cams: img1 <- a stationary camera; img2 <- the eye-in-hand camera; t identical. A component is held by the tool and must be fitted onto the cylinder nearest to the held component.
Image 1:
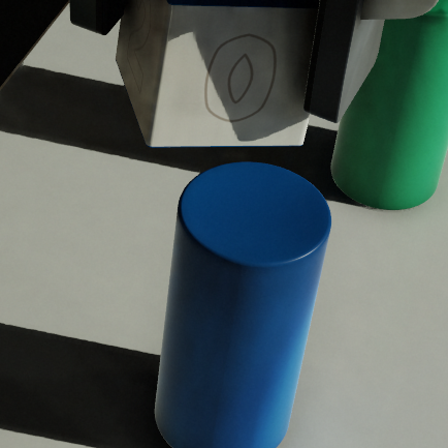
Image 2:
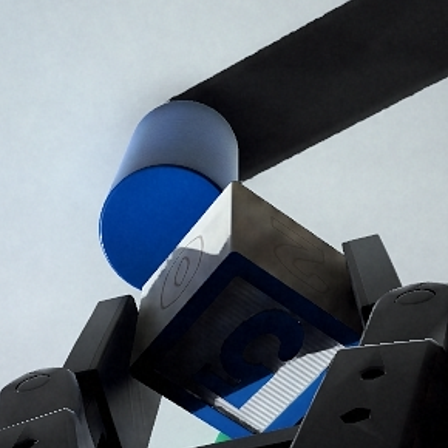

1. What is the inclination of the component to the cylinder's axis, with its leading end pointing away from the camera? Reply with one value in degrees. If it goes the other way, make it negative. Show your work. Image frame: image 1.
Leading end at [207, 101]
20 mm back along its center line: [223, 8]
If it were straight, that would be at [217, 12]
The difference has a component of 5.0 px further from the camera
At about 3.19 px/mm, that's 5.0 / 3.19 = 1.6 mm
Its tail end leans asin(1.6 / 20) = 5° that way, so its leading end points nearer to the camera
So: -5
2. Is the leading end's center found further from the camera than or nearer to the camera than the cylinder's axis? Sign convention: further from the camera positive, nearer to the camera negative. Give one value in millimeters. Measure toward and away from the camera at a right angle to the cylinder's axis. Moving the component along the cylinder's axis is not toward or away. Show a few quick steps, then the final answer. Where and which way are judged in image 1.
Image 1: leading end at [207, 101], cylinder at [255, 210]
Image 2: leading end at [246, 275], cylinder at [167, 233]
Let g be the gap along the axis, d the offset away from image 1's camera, and s the offset to the right in image 1
s ≈ -11.6 mm
In image 1 it looks 19.0 mm out along the axis: 0.75 g + 0.66 d + 0.02 s = 19.0
In image 2 it looks 16.6 mm across the axis (right is positive): 0.71 d - 0.7 s = 16.6
Solving: g = 15.1 mm, d = 11.9 mm
So: 11.9
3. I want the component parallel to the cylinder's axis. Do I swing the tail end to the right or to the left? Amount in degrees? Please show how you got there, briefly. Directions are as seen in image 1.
Leading end at [207, 101]
20 mm back along its center line: [223, 8]
If it were straight, that would be at [217, 12]
The difference has a component of 5.3 px to the right
At about 5.6 px/mm, that's 5.3 / 5.6 = 0.9 mm
Its tail end leans asin(0.9 / 20) = 3° that way, so its leading end points to the left
So: 3° left
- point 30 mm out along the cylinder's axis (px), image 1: [274, 84]
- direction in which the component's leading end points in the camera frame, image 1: [-0.20, 0.75, 0.63]
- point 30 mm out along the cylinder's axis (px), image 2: [157, 290]
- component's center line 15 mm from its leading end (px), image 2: [247, 314]
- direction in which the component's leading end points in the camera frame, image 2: [0.06, -0.44, 0.90]
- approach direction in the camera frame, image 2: [0.07, -0.35, 0.93]
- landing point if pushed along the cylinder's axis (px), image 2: [245, 247]
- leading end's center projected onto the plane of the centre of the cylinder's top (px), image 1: [200, 162]
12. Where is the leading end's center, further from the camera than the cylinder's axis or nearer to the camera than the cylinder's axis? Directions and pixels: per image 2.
further
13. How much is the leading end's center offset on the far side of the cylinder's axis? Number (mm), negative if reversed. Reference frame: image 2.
2.1
